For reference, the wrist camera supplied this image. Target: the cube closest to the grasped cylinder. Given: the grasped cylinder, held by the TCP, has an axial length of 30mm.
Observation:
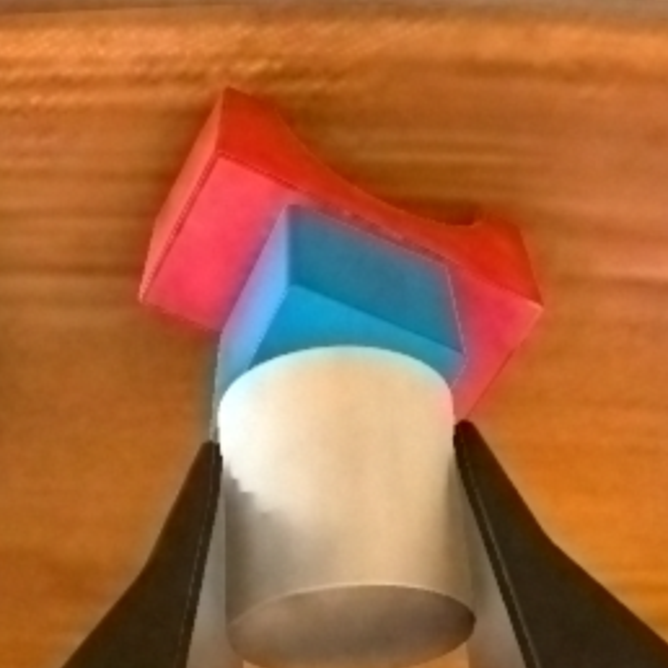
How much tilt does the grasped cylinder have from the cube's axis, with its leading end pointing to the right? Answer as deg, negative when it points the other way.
-2
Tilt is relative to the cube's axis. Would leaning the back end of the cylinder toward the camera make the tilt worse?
No
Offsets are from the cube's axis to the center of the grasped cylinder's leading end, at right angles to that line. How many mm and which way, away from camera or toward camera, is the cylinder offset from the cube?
16.3 mm toward the camera.
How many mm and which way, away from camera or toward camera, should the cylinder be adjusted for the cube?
16.3 mm away from the camera.
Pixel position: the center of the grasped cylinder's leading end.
(335, 408)
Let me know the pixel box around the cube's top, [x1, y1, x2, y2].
[206, 280, 472, 506]
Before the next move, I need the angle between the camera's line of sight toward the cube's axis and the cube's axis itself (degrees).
33°
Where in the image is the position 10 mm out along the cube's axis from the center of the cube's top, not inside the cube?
(338, 437)
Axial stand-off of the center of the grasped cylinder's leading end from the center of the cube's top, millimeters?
27.5 mm
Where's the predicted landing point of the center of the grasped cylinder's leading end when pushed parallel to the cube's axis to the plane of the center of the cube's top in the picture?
(331, 301)
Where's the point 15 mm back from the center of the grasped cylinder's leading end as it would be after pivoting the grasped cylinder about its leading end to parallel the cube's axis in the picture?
(338, 479)
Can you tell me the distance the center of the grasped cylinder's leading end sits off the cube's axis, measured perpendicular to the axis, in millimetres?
16.3 mm
